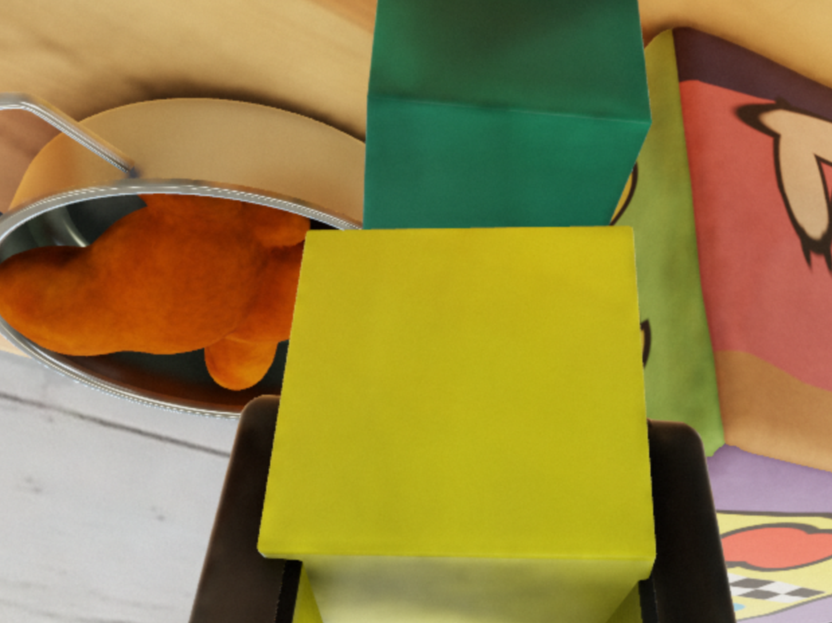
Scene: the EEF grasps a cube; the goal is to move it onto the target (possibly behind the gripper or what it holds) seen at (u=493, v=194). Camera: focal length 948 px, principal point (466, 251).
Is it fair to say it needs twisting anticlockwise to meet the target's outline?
No

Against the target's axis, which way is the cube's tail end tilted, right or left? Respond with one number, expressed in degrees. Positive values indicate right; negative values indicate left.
-1

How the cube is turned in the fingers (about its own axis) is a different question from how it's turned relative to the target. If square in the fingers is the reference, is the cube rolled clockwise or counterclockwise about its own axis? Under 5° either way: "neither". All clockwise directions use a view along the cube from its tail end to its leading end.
Counterclockwise

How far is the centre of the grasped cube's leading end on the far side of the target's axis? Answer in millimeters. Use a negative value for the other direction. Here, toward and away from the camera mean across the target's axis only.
-4

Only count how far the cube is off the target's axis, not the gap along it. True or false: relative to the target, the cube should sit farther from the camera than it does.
True

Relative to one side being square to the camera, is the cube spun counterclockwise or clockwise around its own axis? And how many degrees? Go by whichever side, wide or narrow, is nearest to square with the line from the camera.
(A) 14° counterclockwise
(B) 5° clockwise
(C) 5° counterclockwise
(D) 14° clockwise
C

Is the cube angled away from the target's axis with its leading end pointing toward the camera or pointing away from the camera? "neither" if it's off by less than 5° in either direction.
neither

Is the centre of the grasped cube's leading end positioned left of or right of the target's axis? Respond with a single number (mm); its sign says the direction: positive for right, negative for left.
-1

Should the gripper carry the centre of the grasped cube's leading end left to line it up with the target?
No

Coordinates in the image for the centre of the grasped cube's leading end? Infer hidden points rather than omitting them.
(478, 310)

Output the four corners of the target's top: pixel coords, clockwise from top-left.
(366, 94), (656, 122), (591, 272), (359, 253)

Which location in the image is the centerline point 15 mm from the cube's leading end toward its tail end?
(472, 452)

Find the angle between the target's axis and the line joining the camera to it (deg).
53

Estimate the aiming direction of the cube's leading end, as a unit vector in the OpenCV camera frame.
[0.04, -0.84, 0.54]

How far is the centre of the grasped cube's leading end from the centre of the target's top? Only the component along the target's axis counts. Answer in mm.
17 mm

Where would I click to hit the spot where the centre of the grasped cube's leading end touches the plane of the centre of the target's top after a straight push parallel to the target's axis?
(480, 174)
